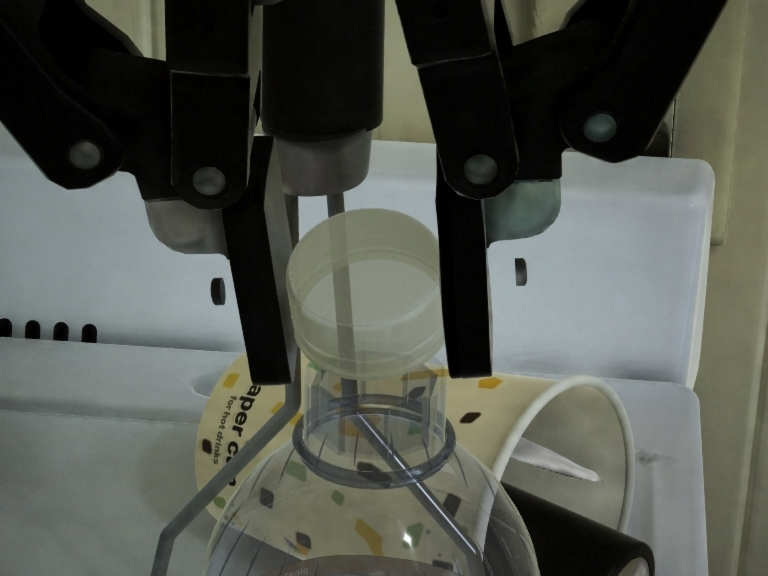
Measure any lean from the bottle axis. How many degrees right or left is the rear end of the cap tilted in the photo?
6.2° left.
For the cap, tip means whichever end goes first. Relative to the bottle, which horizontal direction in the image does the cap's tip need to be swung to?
Left
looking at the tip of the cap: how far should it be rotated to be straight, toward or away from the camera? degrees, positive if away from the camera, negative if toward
-24.1°
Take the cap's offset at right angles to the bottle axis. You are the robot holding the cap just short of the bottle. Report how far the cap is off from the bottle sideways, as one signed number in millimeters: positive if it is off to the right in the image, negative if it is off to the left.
-0.6 mm
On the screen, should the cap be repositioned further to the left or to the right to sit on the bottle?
It should be repositioned further to the right.
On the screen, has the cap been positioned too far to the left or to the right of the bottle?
It has been positioned too far to the left.
